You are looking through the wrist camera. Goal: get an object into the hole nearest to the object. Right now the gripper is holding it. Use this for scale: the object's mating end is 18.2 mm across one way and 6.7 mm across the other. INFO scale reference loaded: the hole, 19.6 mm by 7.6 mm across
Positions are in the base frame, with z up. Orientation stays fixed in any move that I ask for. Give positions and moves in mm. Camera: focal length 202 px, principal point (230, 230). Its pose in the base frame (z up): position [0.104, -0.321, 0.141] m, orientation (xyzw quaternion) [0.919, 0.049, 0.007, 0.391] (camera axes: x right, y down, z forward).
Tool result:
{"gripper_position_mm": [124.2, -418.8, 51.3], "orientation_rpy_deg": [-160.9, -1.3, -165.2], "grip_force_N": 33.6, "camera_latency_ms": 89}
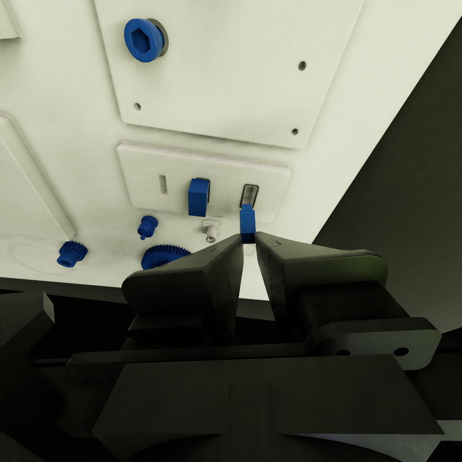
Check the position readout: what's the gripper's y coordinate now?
-418.8 mm
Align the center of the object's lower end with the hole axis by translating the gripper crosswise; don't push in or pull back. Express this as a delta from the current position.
[1.8, 4.4, 0.0]
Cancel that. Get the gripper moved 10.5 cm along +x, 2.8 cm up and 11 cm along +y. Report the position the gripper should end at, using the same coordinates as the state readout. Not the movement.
[229.2, -308.8, 79.3]
